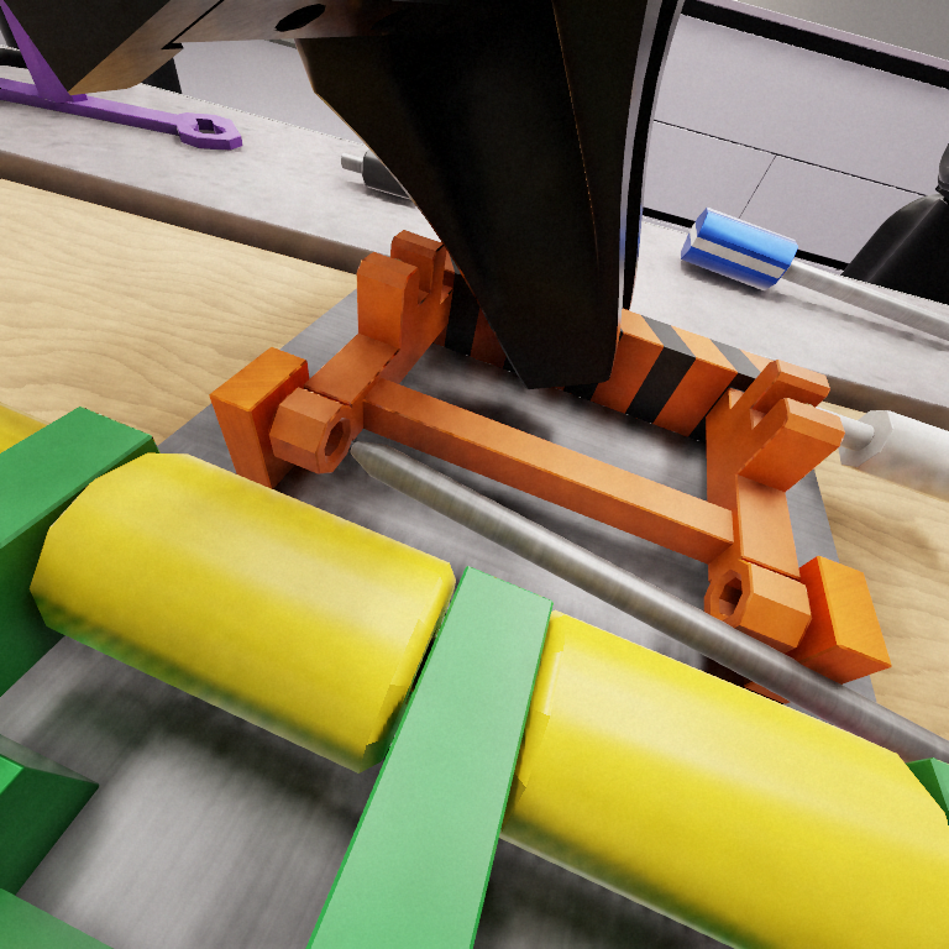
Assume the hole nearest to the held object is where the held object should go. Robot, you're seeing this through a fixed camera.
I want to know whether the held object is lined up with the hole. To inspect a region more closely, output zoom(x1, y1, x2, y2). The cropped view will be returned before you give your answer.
zoom(280, 380, 510, 610)
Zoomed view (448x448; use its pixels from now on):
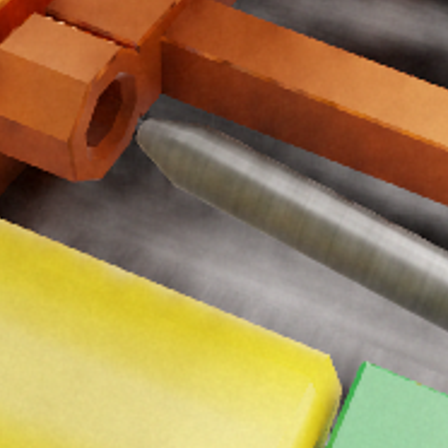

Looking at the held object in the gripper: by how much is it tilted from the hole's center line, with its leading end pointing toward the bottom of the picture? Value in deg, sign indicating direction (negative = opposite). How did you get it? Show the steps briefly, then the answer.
Leading end at (142,129)
20 mm back along its center line: (343,236)
If it were straight, that would be at (354,213)
The difference has a component of 25.2 px toward the bottom of the picture
At about 11.72 px/mm, that's 25.2 / 11.72 = 2.2 mm
Its back end leans asin(2.2 / 20) = 6° that way, so its leading end points toward the top of the picture
Answer: -6

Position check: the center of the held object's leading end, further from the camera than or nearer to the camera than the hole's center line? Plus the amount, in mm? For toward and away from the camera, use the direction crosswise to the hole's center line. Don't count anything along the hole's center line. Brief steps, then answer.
Leading end at (142,129), hole at (111,117)
Gap along the axis ≈ 4.9 mm
Pushed straight in, it lands at (92,109)
Its miss has a component of 20.3 px nearer to the camera
Scale that way ≈ 4.59 px/mm
Offset = 20.3 / 4.59 = 4.4 mm
Answer: 4.4 mm nearer
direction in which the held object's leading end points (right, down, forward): [-0.88, -0.46, 0.09]
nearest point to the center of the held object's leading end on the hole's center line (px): (159,136)
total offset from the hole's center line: 4.4 mm
